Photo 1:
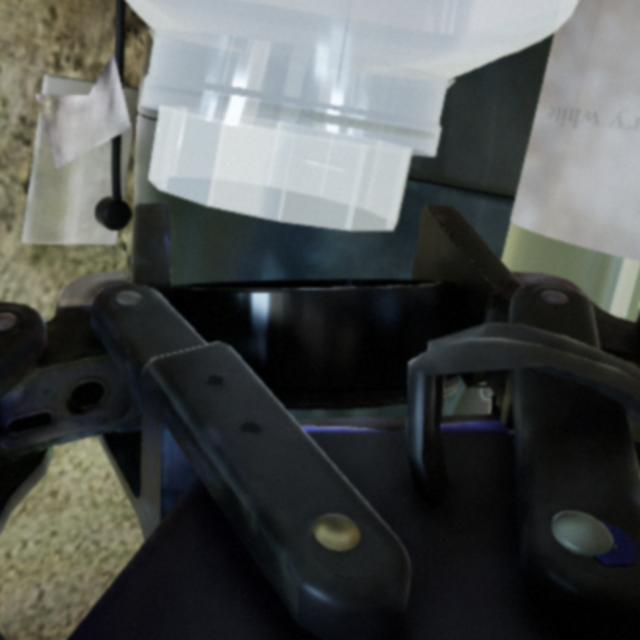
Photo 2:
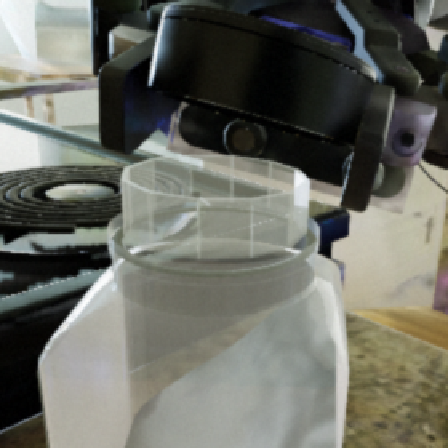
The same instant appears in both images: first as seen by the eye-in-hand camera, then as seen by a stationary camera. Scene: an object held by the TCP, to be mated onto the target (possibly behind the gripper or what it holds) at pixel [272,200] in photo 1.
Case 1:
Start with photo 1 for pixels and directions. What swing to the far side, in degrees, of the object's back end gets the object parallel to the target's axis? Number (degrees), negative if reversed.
11.4
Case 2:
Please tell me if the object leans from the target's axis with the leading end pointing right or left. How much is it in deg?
12.2° left
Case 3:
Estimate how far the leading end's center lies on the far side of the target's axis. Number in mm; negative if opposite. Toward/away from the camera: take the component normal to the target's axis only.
-0.4
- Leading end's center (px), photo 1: (307, 283)
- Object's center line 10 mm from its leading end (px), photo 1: (309, 334)
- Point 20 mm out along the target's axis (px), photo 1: (254, 298)
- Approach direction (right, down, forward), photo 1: [0.17, -0.97, -0.15]
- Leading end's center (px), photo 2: (255, 120)
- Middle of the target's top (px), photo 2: (217, 174)
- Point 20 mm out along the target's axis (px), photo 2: (217, 97)
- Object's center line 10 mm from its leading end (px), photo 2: (265, 82)
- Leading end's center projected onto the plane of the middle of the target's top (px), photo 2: (254, 175)
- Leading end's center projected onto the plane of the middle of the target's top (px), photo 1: (321, 210)
